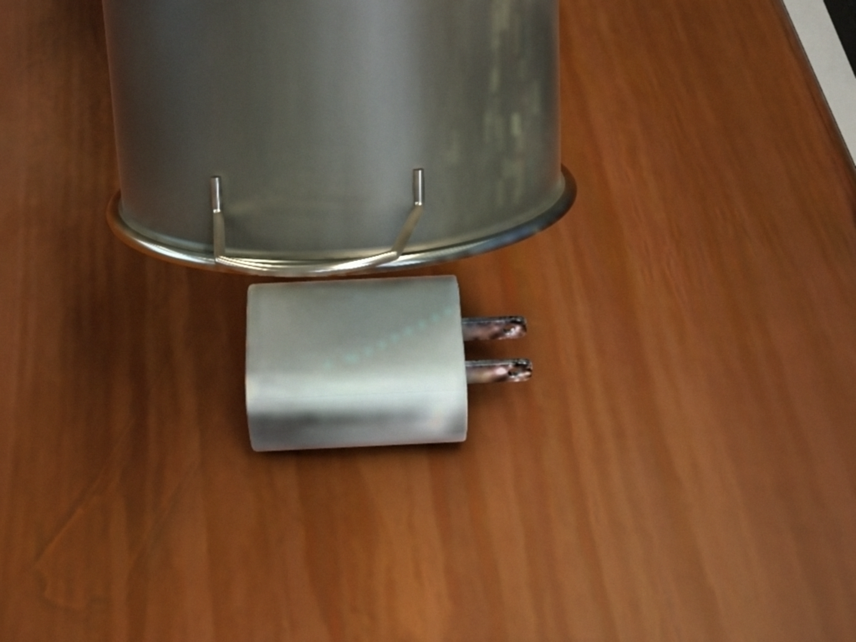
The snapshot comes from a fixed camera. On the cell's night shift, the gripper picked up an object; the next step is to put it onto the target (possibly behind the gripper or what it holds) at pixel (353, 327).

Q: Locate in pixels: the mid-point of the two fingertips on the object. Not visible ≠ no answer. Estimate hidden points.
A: (356, 81)
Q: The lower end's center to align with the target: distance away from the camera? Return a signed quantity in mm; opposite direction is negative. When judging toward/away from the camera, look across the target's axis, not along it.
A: -4.6
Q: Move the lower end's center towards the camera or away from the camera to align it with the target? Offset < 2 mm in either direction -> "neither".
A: Towards
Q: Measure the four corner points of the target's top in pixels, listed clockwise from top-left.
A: (245, 282), (457, 272), (466, 374), (242, 384)
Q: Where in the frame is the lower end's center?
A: (343, 200)
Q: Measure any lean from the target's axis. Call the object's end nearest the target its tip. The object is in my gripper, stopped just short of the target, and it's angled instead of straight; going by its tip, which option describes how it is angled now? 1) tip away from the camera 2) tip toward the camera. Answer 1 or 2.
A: 2
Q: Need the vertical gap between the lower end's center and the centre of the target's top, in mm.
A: 34.1 mm
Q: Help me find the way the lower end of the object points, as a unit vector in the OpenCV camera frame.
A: [0.04, 0.94, 0.35]
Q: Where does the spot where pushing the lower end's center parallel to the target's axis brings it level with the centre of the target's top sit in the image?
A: (351, 311)
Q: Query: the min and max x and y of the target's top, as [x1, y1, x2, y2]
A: [242, 272, 466, 384]
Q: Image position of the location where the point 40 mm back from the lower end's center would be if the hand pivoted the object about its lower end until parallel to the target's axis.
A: (333, 47)
